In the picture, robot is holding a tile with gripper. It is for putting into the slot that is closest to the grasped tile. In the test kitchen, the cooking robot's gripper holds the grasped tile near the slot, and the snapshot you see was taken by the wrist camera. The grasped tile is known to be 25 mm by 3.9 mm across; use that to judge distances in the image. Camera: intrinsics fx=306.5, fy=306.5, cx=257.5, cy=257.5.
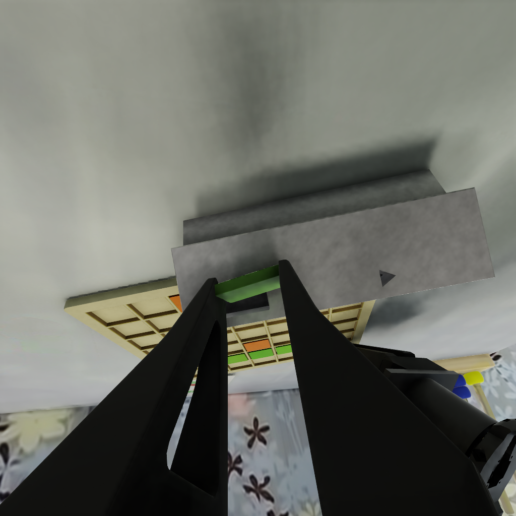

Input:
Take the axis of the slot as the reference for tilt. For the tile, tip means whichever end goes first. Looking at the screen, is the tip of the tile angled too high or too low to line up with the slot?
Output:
Too low
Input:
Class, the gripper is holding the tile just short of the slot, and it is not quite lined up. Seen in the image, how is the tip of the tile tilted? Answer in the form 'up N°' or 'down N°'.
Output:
down 12°
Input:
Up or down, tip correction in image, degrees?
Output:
Up 12°
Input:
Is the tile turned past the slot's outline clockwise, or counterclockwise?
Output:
counterclockwise
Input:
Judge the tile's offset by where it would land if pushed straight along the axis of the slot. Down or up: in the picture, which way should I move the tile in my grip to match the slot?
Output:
down
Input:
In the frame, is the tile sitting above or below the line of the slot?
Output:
Above
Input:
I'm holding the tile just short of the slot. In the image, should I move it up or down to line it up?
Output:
down
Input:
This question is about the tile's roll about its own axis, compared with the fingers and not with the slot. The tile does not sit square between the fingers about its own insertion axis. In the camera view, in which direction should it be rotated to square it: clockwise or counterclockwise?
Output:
Clockwise
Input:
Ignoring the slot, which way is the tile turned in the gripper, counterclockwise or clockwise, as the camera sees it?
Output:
It's turned counterclockwise in the gripper.
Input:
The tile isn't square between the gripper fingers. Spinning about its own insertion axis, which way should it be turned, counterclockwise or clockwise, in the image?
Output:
clockwise
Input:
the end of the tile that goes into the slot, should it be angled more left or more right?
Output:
left
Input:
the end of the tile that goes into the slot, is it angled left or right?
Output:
right
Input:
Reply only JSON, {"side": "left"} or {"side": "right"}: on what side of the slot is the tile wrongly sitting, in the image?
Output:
{"side": "right"}
